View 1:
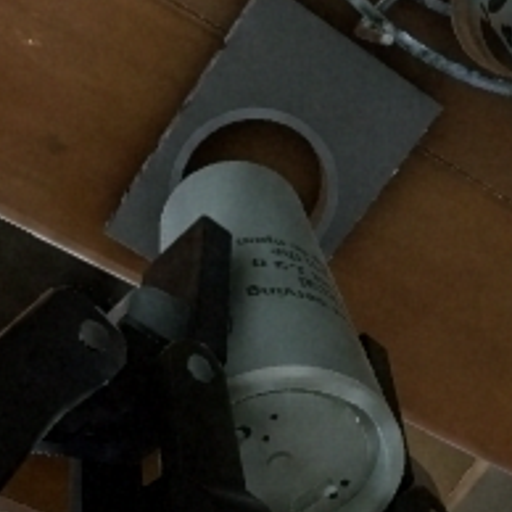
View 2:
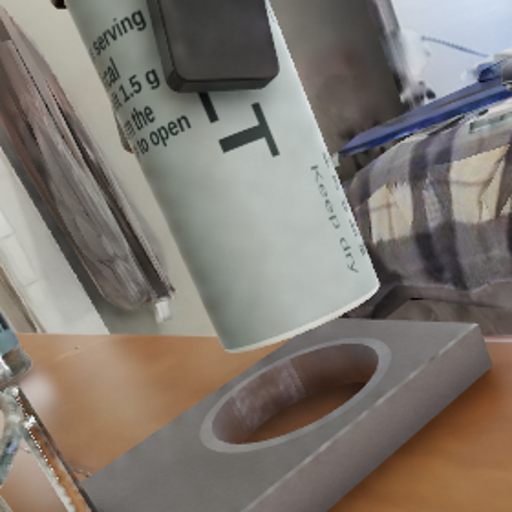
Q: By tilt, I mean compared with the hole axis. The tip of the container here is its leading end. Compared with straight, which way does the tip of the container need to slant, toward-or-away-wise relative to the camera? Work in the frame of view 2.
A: Away from the camera

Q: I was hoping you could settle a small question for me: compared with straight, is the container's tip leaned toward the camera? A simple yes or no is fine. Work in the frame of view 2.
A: Yes

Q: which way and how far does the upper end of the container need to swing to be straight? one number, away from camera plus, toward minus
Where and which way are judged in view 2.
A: -9°

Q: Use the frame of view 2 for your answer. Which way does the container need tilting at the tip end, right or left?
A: Right

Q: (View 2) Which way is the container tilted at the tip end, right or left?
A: Left

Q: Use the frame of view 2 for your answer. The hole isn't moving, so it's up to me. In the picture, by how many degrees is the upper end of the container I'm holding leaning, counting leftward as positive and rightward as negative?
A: -2°

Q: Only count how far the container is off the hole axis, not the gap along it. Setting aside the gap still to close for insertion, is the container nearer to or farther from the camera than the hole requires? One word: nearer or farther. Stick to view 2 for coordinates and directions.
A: farther

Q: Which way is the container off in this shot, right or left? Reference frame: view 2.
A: It's off to the right.

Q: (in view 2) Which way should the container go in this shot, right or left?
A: It should go left.

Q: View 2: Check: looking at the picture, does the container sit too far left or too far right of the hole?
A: Too far right
